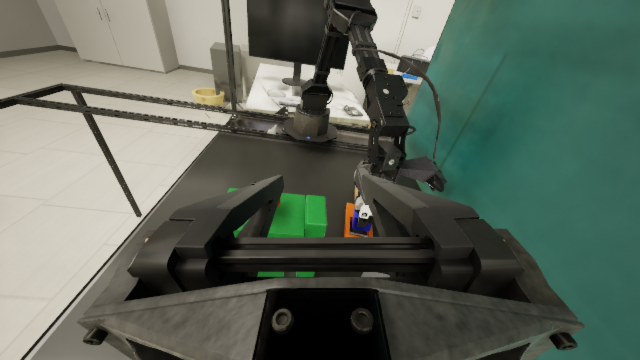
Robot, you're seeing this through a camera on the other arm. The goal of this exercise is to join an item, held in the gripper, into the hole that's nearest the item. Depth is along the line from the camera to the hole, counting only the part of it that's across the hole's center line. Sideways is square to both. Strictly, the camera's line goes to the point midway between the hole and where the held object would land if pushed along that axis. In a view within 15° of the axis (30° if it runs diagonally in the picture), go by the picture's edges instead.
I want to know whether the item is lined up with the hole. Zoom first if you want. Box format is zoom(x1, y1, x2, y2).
zoom(310, 170, 410, 270)
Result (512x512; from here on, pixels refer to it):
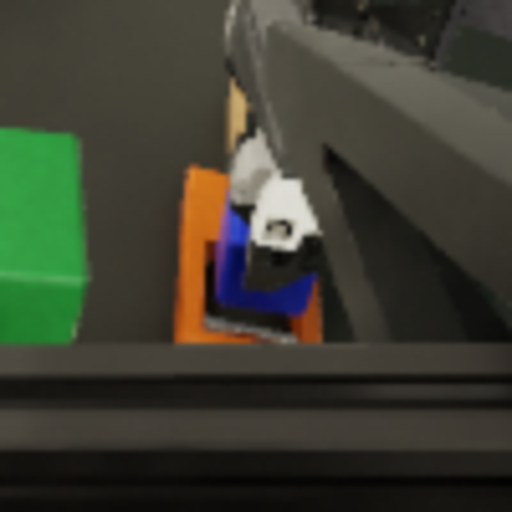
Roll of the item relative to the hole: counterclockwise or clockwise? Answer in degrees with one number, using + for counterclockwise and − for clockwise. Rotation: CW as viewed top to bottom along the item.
0
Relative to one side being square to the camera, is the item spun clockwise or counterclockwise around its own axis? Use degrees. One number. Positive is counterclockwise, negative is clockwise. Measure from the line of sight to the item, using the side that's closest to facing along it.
11
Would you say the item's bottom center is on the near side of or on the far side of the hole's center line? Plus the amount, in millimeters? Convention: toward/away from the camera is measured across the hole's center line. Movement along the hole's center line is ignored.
Unclear from this view: somewhere between 12.0 mm to the near side and 2.0 mm to the far side. A closer look or another angle would help.
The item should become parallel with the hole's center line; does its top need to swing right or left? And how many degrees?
5° right
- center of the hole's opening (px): (252, 292)
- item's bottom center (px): (259, 279)
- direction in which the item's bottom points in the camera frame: [-0.06, 0.81, 0.58]
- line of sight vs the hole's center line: 44°
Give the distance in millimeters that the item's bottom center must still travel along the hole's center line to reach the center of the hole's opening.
Hard to tell from this far: about 4 to 57 mm. A closer look would settle it.
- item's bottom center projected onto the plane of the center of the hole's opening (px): (252, 296)
